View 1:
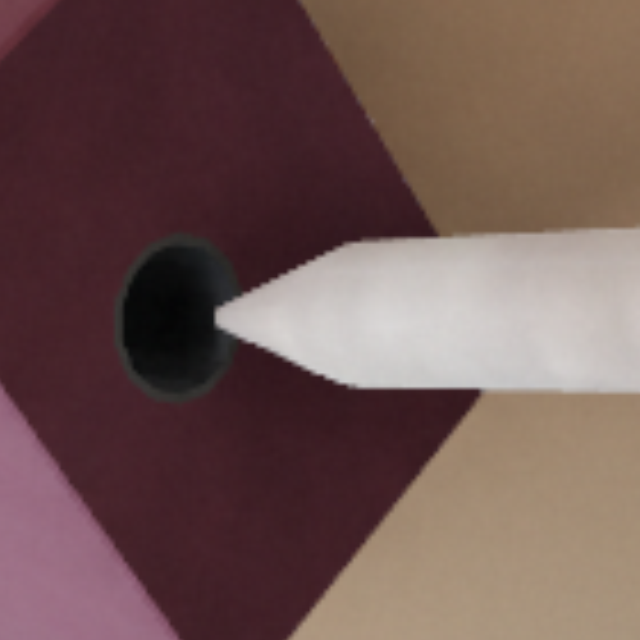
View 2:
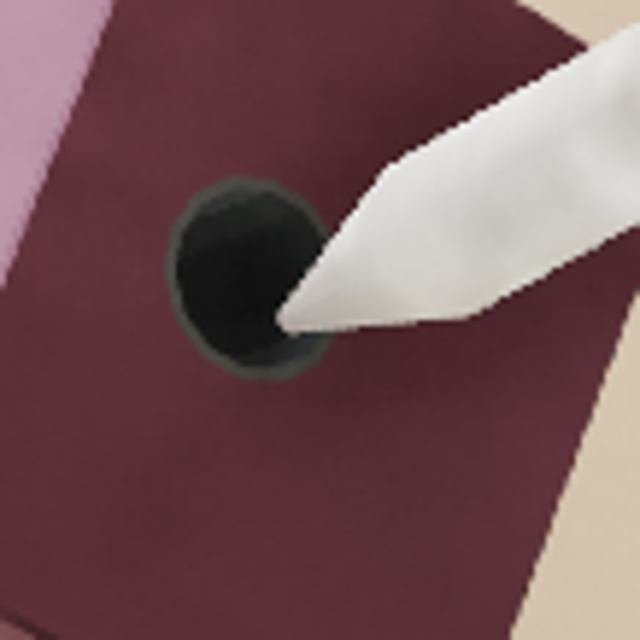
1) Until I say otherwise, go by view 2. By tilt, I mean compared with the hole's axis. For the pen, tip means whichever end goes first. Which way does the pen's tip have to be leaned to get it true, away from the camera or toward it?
Away
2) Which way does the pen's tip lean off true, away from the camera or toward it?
Toward
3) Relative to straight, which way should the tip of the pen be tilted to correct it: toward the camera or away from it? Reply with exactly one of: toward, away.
away
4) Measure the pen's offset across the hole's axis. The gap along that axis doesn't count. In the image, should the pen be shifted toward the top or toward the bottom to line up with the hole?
Toward the top
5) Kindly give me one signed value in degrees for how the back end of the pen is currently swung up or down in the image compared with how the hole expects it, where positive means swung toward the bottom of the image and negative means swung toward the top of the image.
-5.8°
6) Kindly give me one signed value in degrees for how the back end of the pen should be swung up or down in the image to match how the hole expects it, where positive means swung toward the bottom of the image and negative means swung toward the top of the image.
+5.8°
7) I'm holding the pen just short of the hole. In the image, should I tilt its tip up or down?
Up
